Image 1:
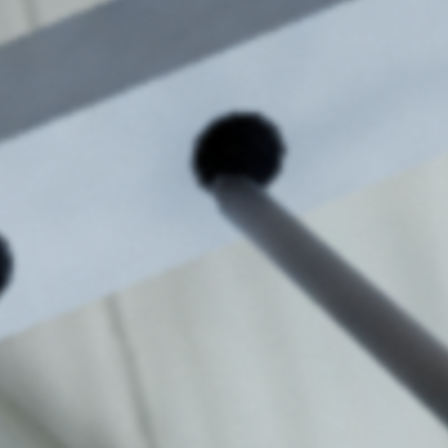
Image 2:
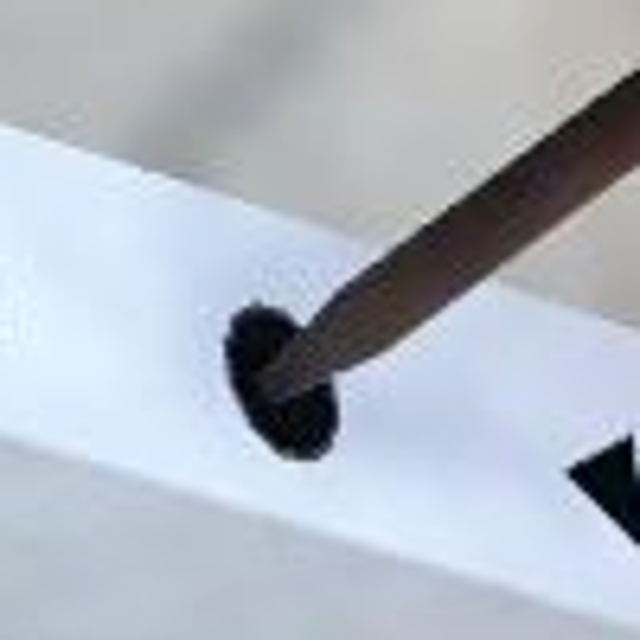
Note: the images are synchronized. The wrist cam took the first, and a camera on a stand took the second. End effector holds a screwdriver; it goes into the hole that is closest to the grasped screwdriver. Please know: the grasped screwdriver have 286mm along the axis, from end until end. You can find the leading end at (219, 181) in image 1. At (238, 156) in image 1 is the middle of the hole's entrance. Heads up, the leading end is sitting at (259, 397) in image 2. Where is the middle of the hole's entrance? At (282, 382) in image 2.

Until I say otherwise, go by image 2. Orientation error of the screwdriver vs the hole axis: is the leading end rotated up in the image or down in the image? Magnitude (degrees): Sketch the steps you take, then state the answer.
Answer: Leading end at (259, 397)
20 mm back along its center line: (493, 224)
If it were straight, that would be at (503, 281)
The difference has a component of 55.9 px up in the image
At about 16.58 px/mm, that's 55.9 / 16.58 = 3.4 mm
Its tail end leans asin(3.4 / 20) = 10° that way, so its leading end points down in the image
So: Down, 10°
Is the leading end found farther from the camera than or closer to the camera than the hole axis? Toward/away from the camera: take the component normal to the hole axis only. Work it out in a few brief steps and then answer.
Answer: Image 2: leading end at (259, 397), hole at (282, 382)
Image 1: leading end at (219, 181), hole at (238, 156)
Let g be the gap along the axis, d the offset away from image 2's camera, and s the offset downward in image 2
s ≈ 0.2 mm
In image 2 it looks -1.6 mm out along the axis: 0.82 g + 0.58 d = -1.6
In image 1 it looks -3.2 mm across the axis (right is positive): 0.97 d + 0.23 s = -3.2
Solving: g = 0.4 mm, d = -3.3 mm
So: Closer
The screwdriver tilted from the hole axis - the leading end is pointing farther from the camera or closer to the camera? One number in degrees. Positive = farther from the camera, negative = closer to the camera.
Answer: -7
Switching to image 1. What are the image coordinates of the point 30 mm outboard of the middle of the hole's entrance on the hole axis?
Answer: (325, 275)
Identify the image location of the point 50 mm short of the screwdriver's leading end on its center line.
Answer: (346, 295)
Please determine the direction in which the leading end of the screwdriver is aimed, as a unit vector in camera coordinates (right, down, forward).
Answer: [-0.10, -0.07, 0.99]
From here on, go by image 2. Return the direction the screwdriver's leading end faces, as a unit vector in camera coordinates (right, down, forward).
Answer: [-0.69, 0.51, 0.51]
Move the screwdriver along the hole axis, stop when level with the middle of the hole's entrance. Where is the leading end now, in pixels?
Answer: (254, 399)
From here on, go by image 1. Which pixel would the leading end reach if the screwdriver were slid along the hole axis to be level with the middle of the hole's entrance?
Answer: (218, 180)
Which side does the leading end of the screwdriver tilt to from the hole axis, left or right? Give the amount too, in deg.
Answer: Right, 3°
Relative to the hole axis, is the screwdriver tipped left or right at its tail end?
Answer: Left
